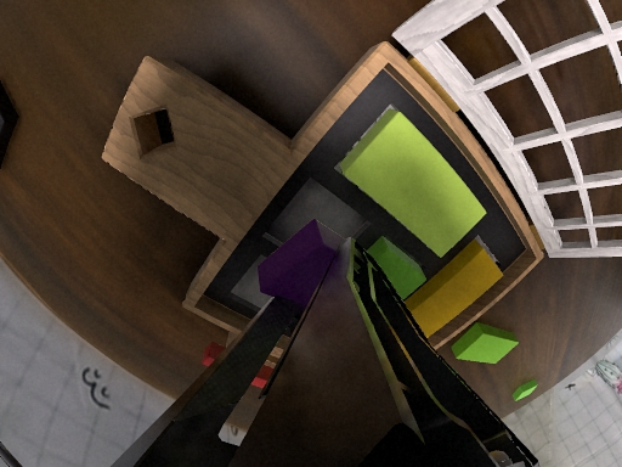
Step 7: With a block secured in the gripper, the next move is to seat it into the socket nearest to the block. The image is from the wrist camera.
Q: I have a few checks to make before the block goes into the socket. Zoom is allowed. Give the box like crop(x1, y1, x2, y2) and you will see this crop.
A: crop(160, 110, 370, 320)
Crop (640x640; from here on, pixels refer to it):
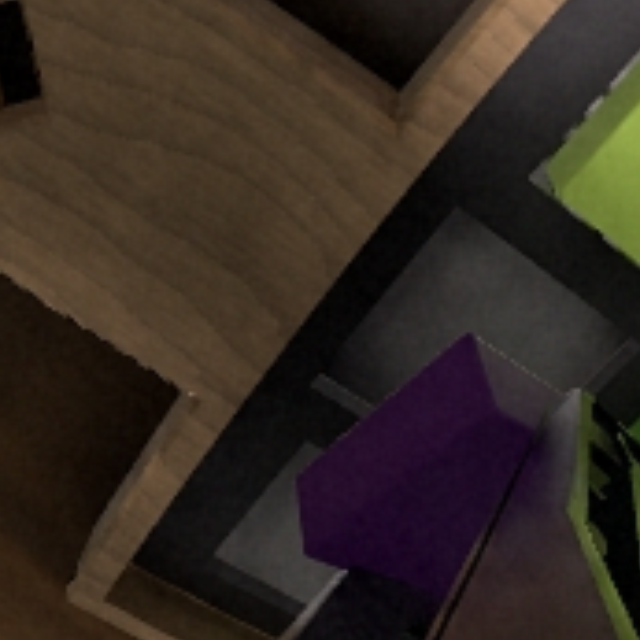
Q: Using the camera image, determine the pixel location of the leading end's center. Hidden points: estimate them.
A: (460, 451)
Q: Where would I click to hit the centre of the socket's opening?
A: (476, 366)
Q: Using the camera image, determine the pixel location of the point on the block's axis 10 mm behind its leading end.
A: (479, 523)
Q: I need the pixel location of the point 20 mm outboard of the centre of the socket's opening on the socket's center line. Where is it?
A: (486, 462)
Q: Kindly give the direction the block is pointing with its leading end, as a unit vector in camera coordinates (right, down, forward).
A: [-0.21, -0.71, 0.68]
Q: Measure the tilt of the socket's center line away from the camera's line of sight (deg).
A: 30 degrees
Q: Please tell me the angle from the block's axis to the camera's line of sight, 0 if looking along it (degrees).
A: 52 degrees
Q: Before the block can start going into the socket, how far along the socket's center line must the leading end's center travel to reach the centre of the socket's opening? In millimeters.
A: 12.0 mm
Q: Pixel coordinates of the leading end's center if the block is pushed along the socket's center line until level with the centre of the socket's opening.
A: (456, 395)
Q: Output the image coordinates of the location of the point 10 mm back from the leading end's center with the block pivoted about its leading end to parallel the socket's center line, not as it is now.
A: (463, 507)
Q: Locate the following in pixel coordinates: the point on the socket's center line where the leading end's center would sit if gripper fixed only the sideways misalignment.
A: (482, 420)
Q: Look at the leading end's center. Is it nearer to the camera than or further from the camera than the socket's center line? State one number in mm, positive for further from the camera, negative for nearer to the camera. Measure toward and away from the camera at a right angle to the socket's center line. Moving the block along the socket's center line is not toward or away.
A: 4.1
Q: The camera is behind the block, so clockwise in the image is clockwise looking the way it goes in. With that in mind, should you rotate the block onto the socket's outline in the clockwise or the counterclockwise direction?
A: Rotate it in the counterclockwise direction.
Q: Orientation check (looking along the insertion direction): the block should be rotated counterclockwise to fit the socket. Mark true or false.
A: True
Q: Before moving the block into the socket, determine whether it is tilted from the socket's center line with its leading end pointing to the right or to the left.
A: Left
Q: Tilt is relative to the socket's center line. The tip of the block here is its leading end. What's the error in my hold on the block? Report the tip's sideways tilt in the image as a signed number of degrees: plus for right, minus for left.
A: -9°
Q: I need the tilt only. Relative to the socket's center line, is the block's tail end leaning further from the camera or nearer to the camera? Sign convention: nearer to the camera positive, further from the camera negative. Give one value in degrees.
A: -16
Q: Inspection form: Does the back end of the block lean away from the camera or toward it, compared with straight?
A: The back end leans 16° away from the camera.
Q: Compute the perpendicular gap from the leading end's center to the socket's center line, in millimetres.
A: 4.9 mm
